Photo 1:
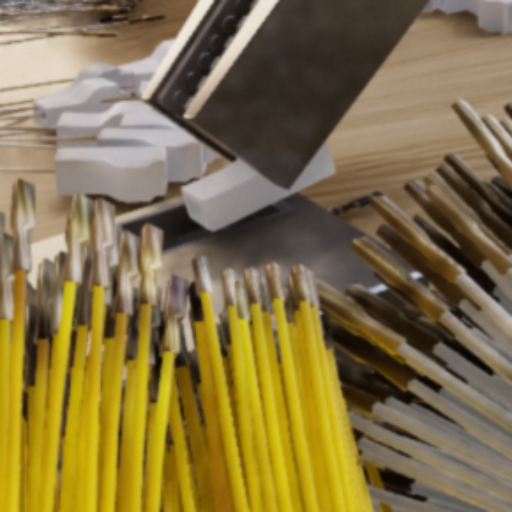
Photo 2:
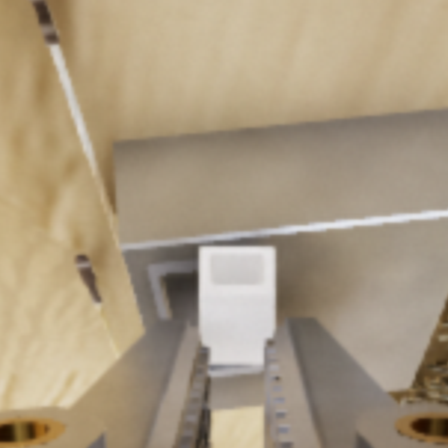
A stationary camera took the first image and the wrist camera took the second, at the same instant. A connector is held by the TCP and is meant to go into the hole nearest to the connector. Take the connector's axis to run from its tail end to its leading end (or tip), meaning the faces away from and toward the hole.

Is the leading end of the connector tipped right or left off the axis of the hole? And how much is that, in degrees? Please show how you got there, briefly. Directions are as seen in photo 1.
Leading end at (262, 196)
10 mm back along its center line: (248, 148)
If it were straight, that would be at (258, 147)
The difference has a component of 9.9 px left
At about 5.54 px/mm, that's 9.9 / 5.54 = 1.8 mm
Its tail end leans asin(1.8 / 10) = 10° that way, so its leading end points right
So: right, 10°
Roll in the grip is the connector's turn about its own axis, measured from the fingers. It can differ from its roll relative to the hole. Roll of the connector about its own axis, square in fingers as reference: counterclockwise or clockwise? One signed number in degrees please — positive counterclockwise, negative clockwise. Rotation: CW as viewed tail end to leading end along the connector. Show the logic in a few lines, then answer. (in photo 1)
Across its leading end, its midline runs from (200, 225) to (322, 167)
Square in the fingers, that would run from (200, 226) to (322, 167)
So it's rolled about 1° clockwise
So: -1
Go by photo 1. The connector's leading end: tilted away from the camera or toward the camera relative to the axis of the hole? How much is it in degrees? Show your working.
Leading end at (262, 196)
10 mm back along its center line: (248, 148)
If it were straight, that would be at (258, 147)
The difference has a component of 0.7 px away from the camera
At about 2.18 px/mm, that's 0.7 / 2.18 = 0.3 mm
Its tail end leans asin(0.3 / 10) = 2° that way, so its leading end points toward the camera
So: toward, 2°
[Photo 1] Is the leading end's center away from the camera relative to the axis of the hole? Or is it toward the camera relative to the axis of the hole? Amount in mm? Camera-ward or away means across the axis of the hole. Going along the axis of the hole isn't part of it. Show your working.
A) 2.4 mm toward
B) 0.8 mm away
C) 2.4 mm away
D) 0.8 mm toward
Photo 1: leading end at (262, 196), hole at (190, 221)
Photo 2: leading end at (236, 290), hole at (213, 325)
Let g be the gap along the axis, d the offset away from photo 1's camera, and s the offset to the right in photo 1
s ≈ 13.9 mm
In photo 1 it looks 3.2 mm out along the axis: 0.89 g + 0.46 d - 0.02 s = 3.2
In photo 2 it looks 4.1 mm across the axis (right is positive): -0.89 d + 0.45 s = 4.1
Solving: g = 2.7 mm, d = 2.4 mm
So: C
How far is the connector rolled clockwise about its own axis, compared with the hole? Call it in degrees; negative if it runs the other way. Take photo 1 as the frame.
2
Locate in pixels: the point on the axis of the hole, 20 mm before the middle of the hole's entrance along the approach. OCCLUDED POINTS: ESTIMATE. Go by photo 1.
(178, 124)
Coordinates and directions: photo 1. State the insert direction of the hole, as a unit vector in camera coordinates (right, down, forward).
[0.16, 0.89, 0.42]
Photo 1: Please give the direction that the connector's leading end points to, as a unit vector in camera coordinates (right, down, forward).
[0.33, 0.87, 0.36]
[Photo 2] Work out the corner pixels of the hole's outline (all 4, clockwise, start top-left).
(157, 275), (254, 265), (256, 365), (180, 374)
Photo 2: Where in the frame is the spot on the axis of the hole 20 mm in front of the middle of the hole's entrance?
(225, 436)
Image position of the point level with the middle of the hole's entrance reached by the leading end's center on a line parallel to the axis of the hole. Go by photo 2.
(234, 275)
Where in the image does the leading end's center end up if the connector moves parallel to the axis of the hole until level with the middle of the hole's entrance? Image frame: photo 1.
(263, 208)
